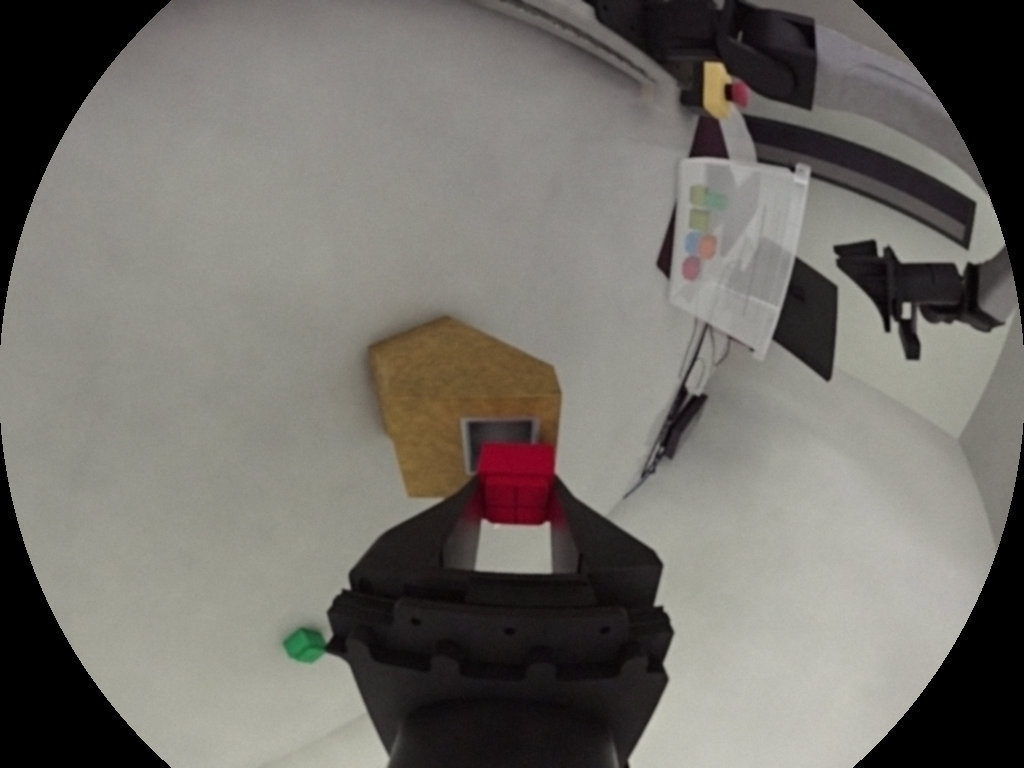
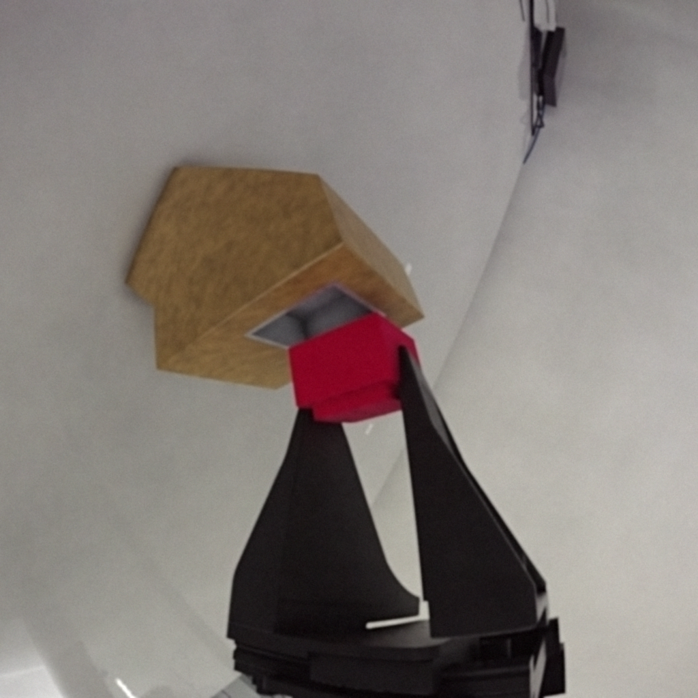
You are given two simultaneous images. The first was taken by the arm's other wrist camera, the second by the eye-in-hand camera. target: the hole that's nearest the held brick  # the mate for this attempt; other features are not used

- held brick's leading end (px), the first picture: [518, 469]
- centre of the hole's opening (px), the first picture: [500, 447]
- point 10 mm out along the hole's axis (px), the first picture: [501, 461]
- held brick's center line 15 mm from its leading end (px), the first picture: [516, 492]
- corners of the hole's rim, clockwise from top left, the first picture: [464, 421], [535, 420], [533, 470], [469, 472]
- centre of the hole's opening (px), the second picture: [318, 324]
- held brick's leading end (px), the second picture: [354, 343]
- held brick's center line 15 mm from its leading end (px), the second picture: [363, 386]
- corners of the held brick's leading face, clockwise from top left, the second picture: [287, 348], [376, 311], [414, 338], [339, 365]
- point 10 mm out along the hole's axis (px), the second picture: [326, 351]
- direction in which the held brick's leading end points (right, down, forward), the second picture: [-0.18, -0.92, 0.34]
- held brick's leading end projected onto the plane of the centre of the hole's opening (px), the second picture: [346, 318]
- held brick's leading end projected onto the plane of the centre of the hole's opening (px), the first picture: [517, 456]
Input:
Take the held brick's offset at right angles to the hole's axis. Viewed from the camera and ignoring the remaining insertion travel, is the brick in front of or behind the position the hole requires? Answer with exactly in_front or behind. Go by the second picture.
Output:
behind
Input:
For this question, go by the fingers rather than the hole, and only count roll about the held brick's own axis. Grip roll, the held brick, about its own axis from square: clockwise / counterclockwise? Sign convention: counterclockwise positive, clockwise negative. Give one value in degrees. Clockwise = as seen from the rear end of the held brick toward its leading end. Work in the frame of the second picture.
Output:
0
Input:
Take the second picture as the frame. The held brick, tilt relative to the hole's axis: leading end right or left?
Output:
right
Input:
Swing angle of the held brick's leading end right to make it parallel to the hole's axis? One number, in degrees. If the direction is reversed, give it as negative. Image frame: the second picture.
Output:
-6
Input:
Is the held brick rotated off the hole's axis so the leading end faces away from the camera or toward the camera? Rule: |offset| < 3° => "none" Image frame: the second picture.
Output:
none
